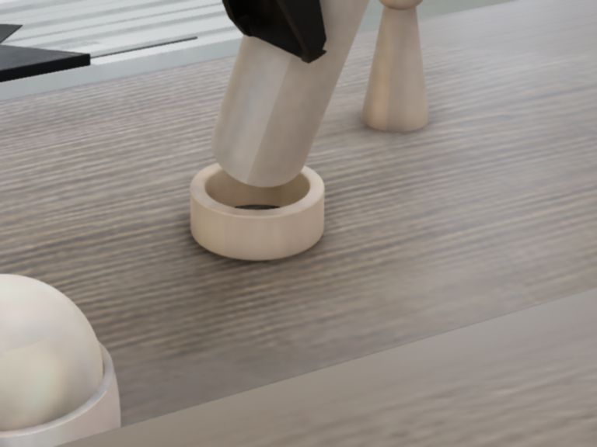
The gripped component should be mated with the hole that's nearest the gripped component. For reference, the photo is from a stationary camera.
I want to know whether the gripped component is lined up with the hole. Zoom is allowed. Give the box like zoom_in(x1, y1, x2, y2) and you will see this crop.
zoom_in(80, 0, 430, 350)
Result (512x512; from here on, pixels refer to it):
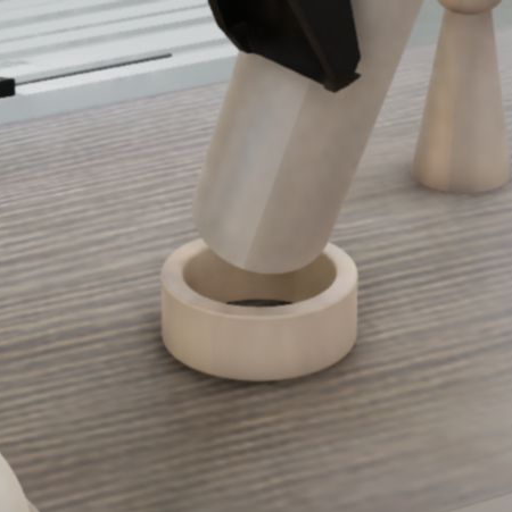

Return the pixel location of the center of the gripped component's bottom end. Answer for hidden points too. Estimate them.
(261, 215)

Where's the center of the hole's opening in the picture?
(259, 270)

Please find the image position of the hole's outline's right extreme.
(336, 270)

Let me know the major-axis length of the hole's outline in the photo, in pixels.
154 px

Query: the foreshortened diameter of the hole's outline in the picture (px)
69 px

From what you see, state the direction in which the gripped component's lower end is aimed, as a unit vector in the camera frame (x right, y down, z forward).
[-0.22, 0.54, 0.81]

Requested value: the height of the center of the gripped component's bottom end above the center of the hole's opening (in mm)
13 mm

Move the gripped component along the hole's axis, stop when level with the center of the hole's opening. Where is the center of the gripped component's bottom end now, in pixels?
(261, 270)

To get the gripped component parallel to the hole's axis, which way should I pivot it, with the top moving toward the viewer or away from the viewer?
Away

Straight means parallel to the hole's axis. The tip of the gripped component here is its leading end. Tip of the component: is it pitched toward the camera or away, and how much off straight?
Away, 28.5°

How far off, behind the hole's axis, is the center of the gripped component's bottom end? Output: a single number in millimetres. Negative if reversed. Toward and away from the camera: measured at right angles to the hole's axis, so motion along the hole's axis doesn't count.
0
